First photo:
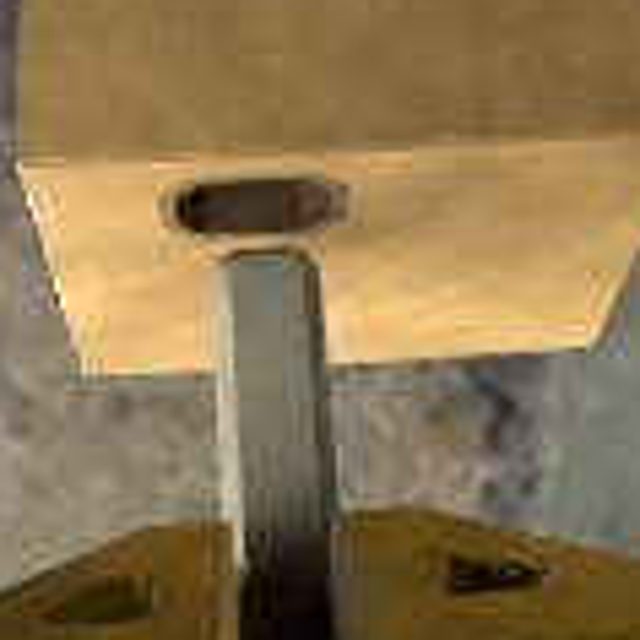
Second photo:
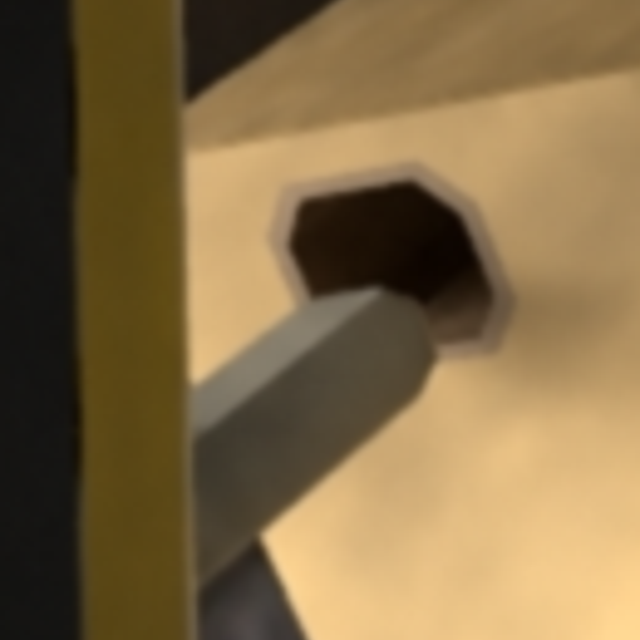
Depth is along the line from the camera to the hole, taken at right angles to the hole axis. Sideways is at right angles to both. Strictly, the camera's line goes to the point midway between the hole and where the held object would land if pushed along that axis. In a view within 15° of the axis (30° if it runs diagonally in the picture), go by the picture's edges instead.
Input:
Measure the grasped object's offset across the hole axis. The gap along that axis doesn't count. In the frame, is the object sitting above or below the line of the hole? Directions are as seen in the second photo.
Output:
Below

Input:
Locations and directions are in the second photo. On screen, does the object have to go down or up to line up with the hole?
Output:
Up
